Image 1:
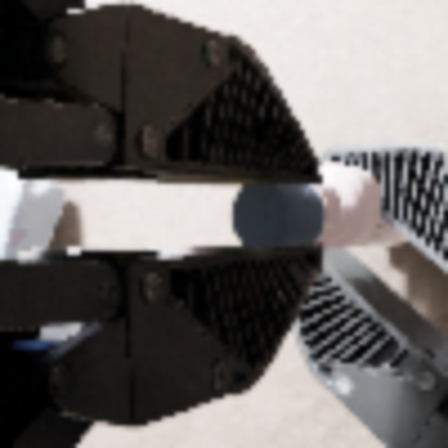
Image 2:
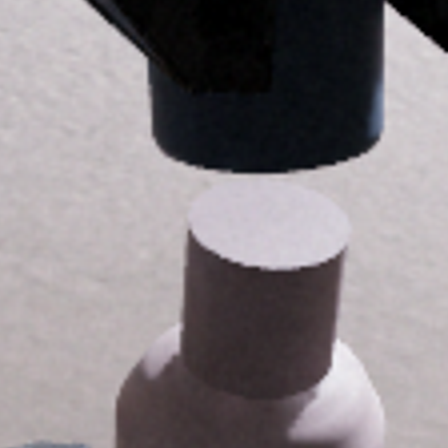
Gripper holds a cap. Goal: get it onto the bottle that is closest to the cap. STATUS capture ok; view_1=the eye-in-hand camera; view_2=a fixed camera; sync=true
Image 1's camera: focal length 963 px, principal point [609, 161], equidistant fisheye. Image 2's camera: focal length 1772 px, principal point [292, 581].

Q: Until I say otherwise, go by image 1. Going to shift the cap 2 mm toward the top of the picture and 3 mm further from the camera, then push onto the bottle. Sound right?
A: No. Swing the cap's back end 14 degrees nearer to the camera, pivoting on its leading end. Then make that move, and slide it straight on.
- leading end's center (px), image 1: [299, 216]
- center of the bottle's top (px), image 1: [301, 205]
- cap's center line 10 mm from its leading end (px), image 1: [271, 215]
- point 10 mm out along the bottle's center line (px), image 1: [283, 204]
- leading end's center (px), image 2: [268, 143]
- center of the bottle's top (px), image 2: [269, 222]
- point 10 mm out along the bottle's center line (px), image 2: [281, 90]
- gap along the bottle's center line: 8 mm
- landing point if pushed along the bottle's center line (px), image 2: [259, 251]
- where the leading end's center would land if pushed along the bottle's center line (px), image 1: [314, 216]
